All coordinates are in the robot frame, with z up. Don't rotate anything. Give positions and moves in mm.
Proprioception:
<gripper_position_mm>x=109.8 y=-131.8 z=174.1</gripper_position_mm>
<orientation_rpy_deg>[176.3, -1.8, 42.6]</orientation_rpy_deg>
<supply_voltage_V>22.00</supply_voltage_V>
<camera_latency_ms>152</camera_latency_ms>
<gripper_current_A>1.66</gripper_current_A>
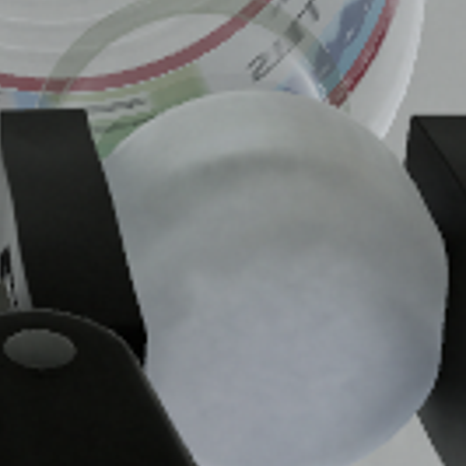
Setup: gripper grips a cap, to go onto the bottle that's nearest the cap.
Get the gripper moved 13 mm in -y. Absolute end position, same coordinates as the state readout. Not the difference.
x=109.8 y=-144.8 z=174.1

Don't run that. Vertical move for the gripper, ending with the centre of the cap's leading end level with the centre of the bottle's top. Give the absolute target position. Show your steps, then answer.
Now at x=109.8 y=-131.8 z=174.1
Move by x=0.0 y=0.0 z=-6.5
x: 109.8 + 0.0 = 109.8
y: -131.8 + 0.0 = -131.8
z: 174.1 - 6.5 = 167.6
Final answer: x=109.8 y=-131.8 z=167.6

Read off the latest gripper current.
1.66 A
